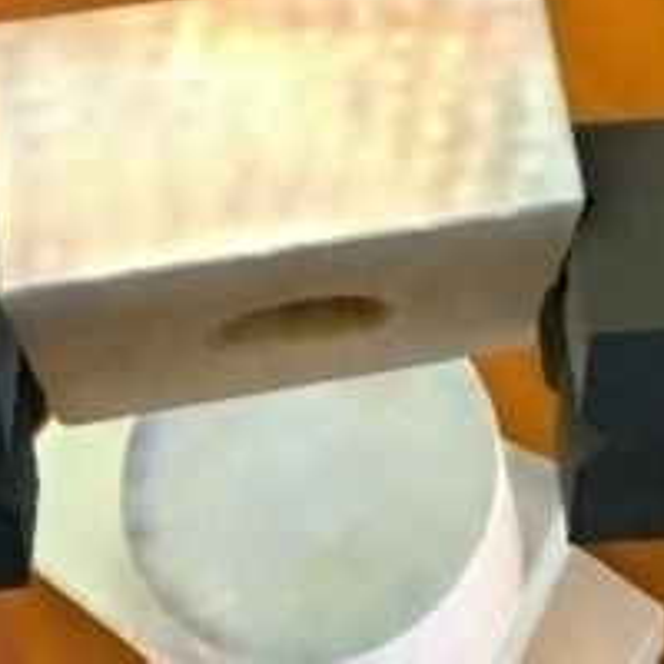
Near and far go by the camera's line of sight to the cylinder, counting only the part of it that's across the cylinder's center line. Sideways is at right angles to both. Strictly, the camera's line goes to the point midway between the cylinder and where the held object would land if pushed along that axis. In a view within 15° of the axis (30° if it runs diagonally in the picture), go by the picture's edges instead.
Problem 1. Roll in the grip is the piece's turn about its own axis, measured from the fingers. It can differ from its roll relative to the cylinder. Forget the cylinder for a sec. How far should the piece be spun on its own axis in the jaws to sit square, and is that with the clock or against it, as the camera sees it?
6 degrees with the clock

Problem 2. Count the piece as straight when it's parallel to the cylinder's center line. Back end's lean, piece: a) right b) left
a

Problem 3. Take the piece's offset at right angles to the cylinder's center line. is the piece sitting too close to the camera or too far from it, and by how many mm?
too far from the camera, 2 mm

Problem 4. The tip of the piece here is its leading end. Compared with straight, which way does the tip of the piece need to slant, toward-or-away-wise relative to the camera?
Toward the camera

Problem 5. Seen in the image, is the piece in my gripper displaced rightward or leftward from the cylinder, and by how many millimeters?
Rightward, 4 mm

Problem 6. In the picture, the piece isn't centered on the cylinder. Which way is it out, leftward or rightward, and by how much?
Rightward, 4 mm

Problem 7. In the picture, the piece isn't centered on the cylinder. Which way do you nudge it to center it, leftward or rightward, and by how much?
Leftward, 4 mm
